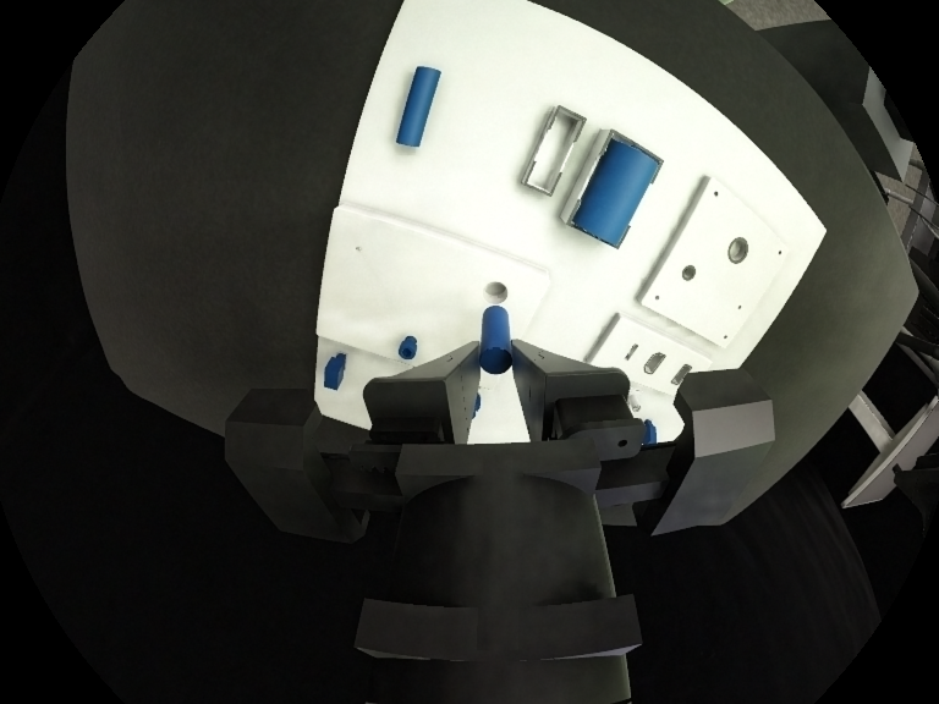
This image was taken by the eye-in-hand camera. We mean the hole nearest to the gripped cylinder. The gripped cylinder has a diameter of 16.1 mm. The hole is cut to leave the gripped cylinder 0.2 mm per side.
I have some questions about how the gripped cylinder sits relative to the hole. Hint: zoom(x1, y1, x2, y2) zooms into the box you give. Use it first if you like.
zoom(460, 250, 600, 390)
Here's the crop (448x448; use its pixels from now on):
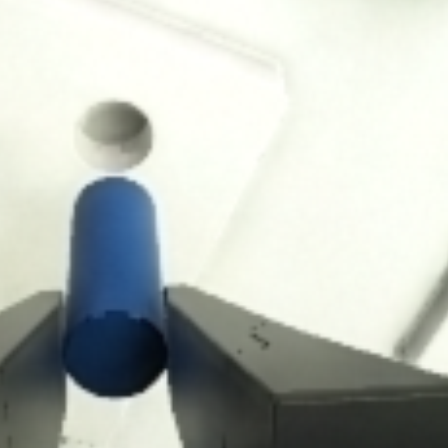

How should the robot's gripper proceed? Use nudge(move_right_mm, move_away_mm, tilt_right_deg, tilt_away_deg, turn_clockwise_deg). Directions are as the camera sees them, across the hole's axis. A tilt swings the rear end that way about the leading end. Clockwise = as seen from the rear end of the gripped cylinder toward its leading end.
nudge(0.4, -3.8, 1, 4, 0)

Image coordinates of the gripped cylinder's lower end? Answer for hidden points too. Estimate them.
(114, 213)

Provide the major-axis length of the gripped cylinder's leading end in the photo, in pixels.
84 px

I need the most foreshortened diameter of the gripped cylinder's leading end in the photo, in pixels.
76 px

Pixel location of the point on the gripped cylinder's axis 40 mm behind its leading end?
(115, 325)

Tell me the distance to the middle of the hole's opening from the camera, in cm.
22.8 cm

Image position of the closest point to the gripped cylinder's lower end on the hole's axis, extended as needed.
(115, 196)

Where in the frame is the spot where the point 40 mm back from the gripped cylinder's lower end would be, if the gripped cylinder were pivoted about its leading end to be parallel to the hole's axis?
(119, 338)

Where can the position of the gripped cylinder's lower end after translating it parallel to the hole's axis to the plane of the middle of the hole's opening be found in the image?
(111, 153)
